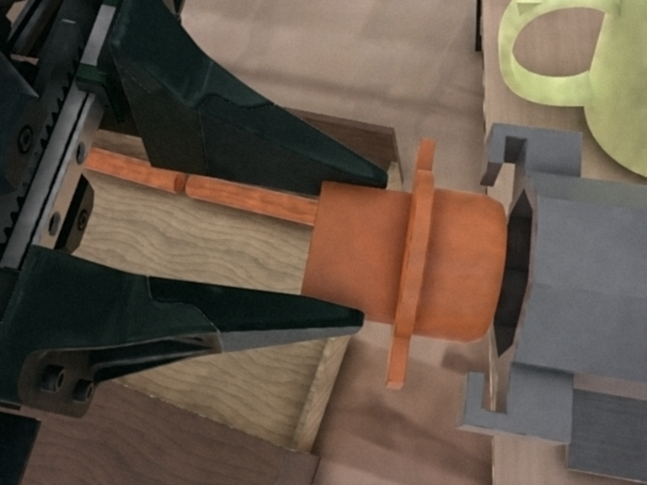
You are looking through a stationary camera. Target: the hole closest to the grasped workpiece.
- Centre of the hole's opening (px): (511, 273)
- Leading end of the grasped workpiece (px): (488, 271)
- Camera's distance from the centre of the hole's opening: 15.8 cm
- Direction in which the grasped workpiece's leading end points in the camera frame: [0.98, 0.15, -0.09]
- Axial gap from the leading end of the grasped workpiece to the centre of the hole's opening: 5.2 mm
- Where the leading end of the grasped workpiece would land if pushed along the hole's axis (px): (509, 274)

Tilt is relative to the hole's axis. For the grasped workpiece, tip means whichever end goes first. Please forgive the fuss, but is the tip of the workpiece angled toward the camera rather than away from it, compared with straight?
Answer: No
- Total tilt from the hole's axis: 2°
